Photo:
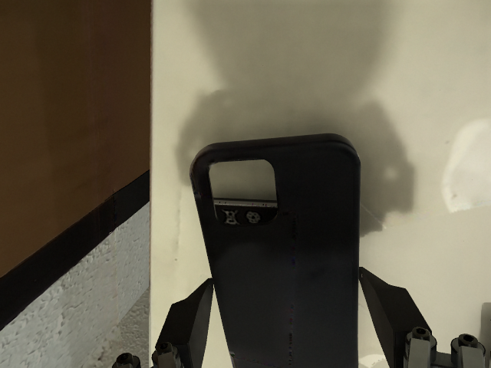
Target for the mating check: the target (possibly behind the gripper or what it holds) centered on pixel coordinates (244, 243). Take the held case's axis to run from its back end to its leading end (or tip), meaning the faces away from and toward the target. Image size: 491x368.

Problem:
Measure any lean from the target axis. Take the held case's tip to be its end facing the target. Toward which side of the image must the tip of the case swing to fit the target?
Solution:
Right
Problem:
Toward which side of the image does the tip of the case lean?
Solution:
Left
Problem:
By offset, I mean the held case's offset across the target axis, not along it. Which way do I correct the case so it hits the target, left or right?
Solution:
left
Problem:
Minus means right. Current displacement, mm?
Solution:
-27 mm
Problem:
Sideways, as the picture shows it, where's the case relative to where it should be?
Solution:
Too far right
